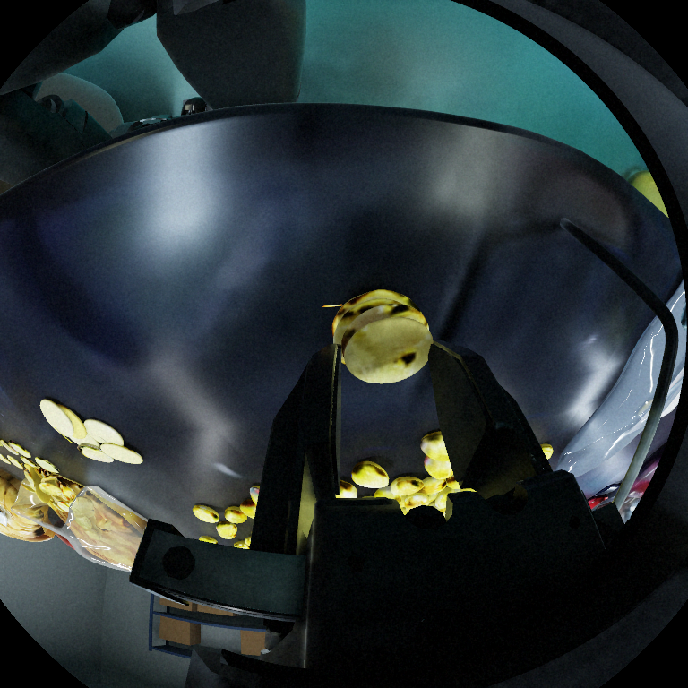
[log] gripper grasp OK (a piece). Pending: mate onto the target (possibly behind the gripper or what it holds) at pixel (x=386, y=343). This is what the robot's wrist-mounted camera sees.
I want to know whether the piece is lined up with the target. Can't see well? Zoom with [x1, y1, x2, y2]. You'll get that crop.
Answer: [300, 240, 480, 420]
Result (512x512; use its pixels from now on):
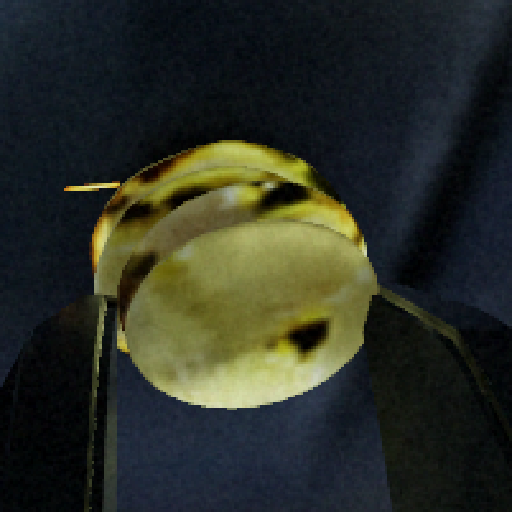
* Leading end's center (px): (251, 311)
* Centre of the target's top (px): (245, 295)
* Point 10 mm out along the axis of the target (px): (262, 347)
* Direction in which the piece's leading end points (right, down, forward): [-0.10, -0.70, 0.71]
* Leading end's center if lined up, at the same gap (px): (250, 309)
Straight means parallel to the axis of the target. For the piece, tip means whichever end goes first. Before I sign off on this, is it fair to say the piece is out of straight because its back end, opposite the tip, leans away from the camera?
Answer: Yes
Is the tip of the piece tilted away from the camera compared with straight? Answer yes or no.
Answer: no
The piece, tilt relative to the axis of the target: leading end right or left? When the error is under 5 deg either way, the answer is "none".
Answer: none
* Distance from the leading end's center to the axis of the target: 0.4 mm
